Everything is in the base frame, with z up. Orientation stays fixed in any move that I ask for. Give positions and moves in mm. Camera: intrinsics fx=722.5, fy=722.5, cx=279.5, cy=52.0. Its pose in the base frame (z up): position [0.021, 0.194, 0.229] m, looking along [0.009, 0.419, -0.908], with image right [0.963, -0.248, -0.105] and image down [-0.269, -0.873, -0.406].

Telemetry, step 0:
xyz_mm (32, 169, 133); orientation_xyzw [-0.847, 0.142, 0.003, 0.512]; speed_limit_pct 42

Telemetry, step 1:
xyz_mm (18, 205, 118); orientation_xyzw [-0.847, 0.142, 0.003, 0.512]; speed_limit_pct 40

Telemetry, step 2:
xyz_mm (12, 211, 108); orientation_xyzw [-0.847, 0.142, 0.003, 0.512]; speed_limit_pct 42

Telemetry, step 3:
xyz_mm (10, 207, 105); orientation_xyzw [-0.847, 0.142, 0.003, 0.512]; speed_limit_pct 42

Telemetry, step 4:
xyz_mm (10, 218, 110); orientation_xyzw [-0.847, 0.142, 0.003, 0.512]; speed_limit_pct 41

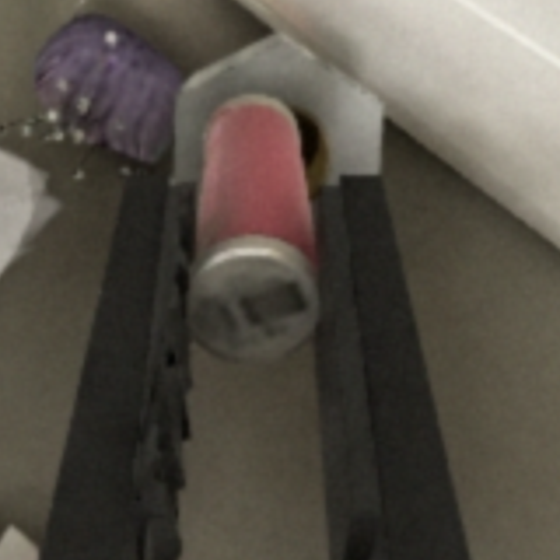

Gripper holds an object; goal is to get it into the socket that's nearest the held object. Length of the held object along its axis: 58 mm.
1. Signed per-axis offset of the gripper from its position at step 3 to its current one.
(0, 11, 5)

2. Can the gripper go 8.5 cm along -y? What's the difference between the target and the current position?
(0, -85, 0)
